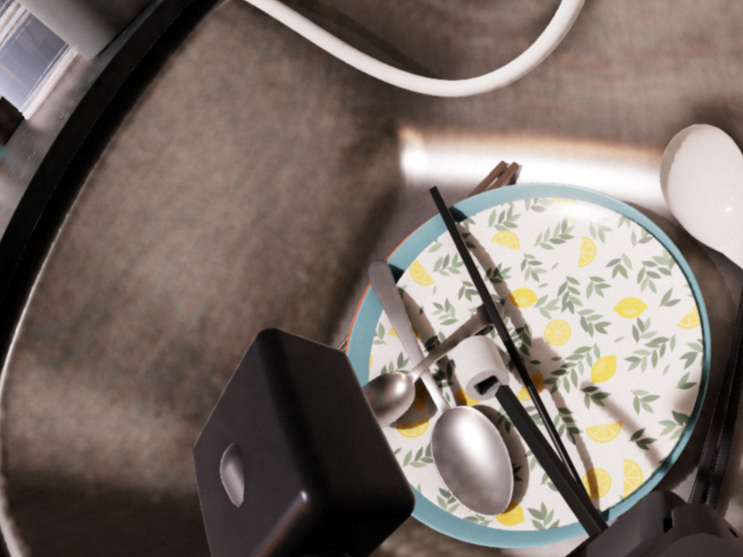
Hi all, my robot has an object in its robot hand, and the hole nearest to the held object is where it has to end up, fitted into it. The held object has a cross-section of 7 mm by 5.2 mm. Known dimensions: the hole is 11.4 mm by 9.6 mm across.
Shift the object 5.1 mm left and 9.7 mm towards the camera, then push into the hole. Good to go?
No. That move goes the wrong way. Swing the object's rear end 9 deg left, pivoting on its leading end. Roll it 39 deg clockwise, as seen from its rear end. Shift the object 5.1 mm left and 9.7 mm away from the camera. Then push it straight in.
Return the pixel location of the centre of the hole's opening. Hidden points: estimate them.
(487, 385)
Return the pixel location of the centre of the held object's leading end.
(501, 389)
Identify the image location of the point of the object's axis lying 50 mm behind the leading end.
(557, 471)
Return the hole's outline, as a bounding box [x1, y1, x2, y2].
[473, 375, 501, 395]
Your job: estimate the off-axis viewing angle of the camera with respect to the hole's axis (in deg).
52 deg
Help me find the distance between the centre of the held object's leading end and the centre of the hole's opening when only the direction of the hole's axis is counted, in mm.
12.9 mm
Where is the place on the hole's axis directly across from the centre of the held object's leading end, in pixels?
(495, 405)
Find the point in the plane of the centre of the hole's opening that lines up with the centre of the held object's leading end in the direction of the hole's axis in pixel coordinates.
(492, 369)
